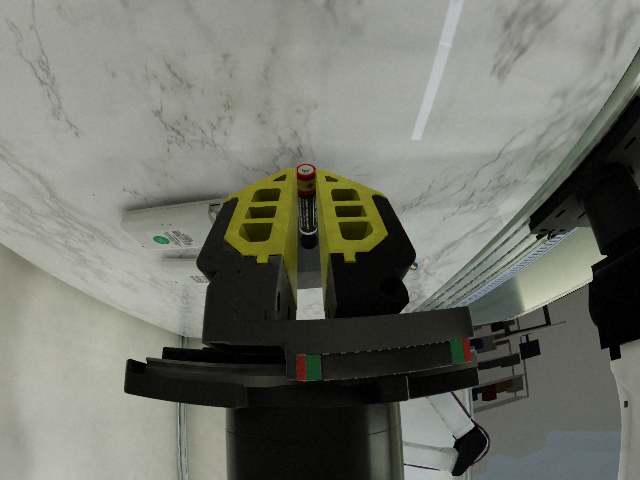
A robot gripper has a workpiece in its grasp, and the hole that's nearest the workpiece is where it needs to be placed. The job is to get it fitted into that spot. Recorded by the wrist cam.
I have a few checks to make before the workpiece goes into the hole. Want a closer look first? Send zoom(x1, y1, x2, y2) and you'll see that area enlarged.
zoom(260, 160, 380, 280)
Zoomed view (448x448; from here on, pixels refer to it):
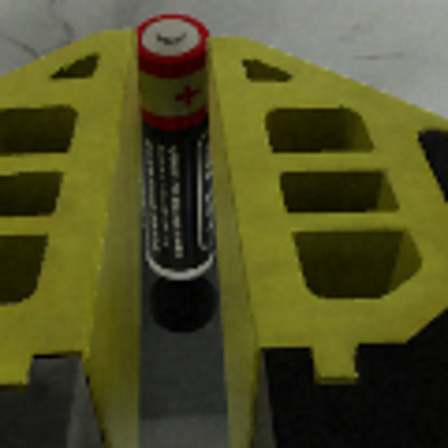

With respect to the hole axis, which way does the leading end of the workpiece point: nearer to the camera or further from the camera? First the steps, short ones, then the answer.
If it were straight, the workpiece would be seen about 29° from end-on
It's seen about 39° from end-on
Its back end leans 39 - 29 = 10° further from the camera, so its leading end points nearer to the camera
Final answer: nearer

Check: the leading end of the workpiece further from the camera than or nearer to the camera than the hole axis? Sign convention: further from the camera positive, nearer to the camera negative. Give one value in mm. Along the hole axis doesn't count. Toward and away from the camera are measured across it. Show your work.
Leading end at [180, 257], hole at [182, 301]
Gap along the axis ≈ 18.8 mm
Pushed straight in, it lands at [185, 311]
Its miss has a component of 10.1 px nearer to the camera
Scale that way ≈ 5.26 px/mm
Offset = 10.1 / 5.26 = 1.9 mm
Final answer: -1.9
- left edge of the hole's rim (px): [147, 304]
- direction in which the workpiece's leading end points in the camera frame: [0.00, 0.60, 0.80]
